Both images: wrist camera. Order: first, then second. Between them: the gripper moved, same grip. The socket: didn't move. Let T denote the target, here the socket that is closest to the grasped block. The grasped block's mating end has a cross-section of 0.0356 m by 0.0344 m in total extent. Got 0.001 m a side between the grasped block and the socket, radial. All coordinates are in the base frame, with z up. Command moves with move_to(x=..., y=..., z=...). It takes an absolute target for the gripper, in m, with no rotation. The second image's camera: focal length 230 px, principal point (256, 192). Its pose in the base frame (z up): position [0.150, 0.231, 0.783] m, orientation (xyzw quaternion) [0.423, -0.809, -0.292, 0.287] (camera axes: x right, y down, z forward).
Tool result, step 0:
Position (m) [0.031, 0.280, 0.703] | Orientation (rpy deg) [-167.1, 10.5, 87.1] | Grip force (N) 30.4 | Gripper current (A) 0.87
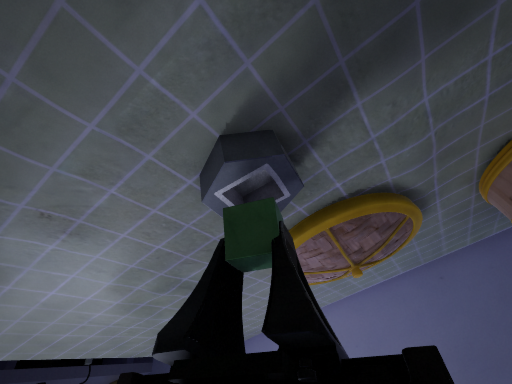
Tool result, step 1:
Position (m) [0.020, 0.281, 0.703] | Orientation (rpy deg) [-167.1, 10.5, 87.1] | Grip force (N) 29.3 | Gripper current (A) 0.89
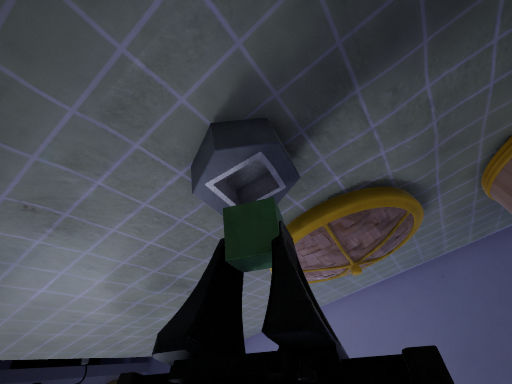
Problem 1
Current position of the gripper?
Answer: [0.020, 0.281, 0.703]

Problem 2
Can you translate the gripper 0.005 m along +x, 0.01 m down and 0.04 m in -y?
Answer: move_to(x=0.025, y=0.241, z=0.693)

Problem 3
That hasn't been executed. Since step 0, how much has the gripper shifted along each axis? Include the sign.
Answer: [-0.011, 0.001, 0.000]

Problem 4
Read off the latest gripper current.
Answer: 0.89 A
